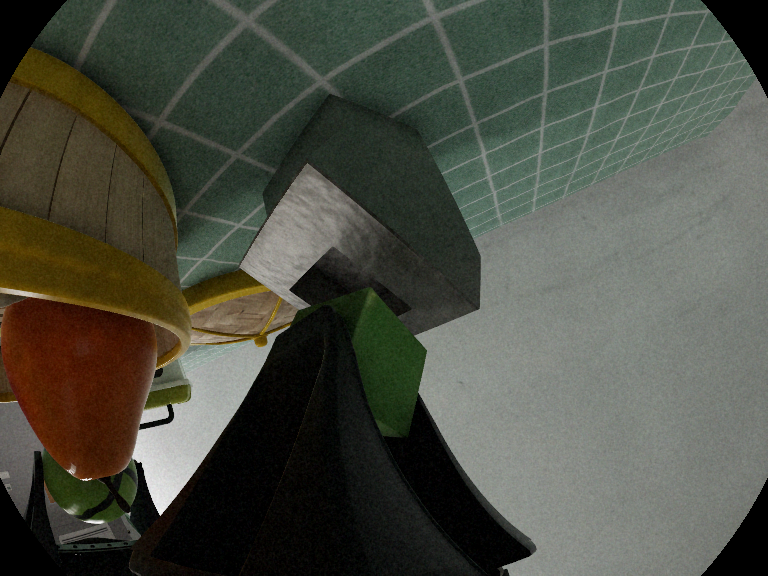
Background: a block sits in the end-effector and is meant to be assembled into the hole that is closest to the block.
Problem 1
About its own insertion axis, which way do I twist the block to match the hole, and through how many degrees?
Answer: Counterclockwise, through 14.0 degrees.

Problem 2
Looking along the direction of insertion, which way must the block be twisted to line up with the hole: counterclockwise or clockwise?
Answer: counterclockwise

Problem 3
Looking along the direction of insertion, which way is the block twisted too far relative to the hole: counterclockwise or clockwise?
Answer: clockwise

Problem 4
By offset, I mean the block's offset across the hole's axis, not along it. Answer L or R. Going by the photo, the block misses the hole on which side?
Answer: R

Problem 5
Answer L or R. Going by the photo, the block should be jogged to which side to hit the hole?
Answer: L

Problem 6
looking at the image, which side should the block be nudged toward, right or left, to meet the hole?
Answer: left

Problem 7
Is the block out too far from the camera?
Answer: No
